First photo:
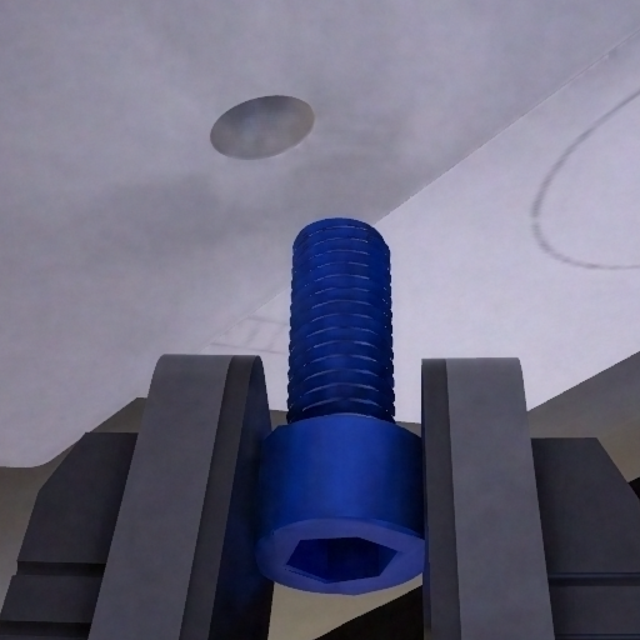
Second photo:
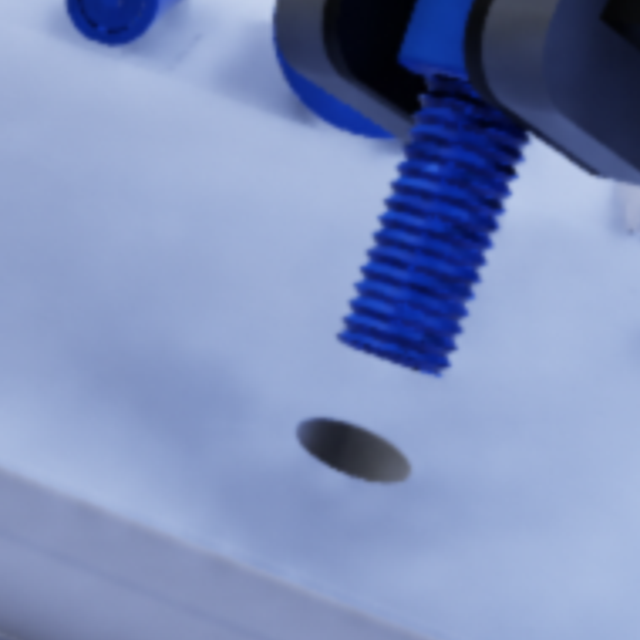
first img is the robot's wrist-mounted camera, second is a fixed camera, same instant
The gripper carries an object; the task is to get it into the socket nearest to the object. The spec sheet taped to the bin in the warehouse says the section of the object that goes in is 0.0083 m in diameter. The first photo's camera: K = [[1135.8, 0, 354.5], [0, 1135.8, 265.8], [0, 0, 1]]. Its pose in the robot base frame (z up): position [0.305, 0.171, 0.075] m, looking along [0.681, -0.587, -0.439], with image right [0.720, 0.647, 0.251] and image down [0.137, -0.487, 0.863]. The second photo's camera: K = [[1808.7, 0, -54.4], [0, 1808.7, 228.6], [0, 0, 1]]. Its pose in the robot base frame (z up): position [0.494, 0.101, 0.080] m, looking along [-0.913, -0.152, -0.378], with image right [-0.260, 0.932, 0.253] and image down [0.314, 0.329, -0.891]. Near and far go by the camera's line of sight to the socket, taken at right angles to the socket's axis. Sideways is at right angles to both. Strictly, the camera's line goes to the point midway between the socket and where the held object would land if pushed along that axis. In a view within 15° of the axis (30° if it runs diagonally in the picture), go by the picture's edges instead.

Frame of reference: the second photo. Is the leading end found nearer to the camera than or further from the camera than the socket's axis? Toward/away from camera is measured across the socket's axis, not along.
nearer
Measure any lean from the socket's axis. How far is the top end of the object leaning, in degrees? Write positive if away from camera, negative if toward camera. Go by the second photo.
+18°
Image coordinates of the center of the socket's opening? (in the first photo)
[263, 129]
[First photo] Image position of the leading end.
[341, 248]
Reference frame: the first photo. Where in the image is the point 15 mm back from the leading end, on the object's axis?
[342, 397]
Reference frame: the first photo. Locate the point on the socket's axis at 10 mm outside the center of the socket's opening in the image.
[289, 229]
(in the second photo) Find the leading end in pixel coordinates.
[390, 358]
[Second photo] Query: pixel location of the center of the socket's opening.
[353, 448]
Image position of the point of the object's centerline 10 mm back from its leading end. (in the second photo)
[437, 227]
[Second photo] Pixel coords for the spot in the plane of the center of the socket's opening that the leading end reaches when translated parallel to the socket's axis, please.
[341, 481]
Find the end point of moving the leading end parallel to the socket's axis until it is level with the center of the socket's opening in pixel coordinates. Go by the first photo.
[312, 148]
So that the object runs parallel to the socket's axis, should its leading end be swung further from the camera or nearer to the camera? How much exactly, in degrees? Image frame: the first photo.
14 deg nearer
